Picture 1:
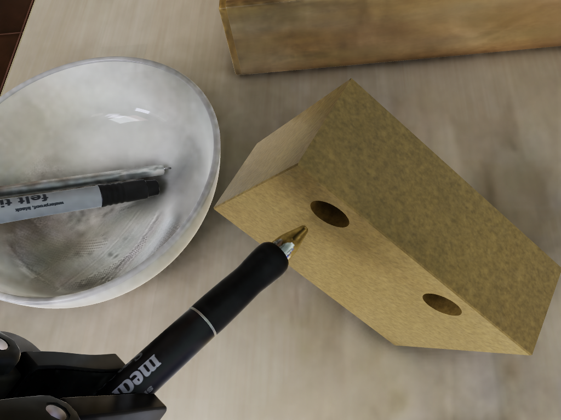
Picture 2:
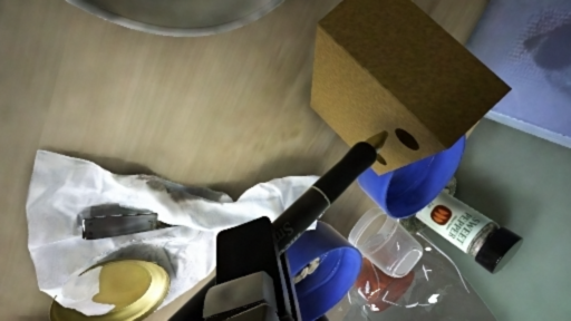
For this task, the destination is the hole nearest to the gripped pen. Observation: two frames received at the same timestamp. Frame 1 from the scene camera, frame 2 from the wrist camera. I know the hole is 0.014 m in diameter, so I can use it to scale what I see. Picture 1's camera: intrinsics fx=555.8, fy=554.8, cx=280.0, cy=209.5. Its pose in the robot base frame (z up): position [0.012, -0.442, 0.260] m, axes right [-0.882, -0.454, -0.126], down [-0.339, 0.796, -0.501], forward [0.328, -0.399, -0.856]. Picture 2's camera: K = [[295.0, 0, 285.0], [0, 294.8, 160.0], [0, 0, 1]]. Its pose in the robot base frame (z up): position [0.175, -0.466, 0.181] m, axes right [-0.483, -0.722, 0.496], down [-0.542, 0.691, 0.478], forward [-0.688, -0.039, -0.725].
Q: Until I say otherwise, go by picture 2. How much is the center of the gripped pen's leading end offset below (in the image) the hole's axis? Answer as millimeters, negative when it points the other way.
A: -8.8

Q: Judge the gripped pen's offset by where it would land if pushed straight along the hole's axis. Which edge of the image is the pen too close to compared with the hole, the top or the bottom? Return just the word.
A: top

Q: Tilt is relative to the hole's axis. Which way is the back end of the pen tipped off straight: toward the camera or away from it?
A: The back end is tipped toward the camera.

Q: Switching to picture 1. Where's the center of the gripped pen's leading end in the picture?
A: (305, 228)

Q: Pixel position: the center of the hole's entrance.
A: (329, 214)

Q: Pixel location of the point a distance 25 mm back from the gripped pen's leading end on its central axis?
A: (253, 276)

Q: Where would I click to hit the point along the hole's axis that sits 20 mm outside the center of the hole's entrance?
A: (300, 265)

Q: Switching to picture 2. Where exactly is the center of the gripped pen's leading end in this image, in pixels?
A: (386, 132)

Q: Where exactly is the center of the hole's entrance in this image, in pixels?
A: (406, 139)

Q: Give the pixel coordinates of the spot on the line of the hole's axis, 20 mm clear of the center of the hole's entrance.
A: (376, 167)

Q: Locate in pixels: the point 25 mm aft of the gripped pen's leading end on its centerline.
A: (352, 165)

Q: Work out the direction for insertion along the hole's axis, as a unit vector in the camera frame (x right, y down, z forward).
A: [0.74, -0.67, 0.06]

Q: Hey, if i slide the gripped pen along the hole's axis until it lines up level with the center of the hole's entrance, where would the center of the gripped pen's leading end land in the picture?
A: (394, 125)

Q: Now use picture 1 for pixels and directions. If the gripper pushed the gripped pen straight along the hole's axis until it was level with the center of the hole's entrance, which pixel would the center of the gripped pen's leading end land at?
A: (312, 215)
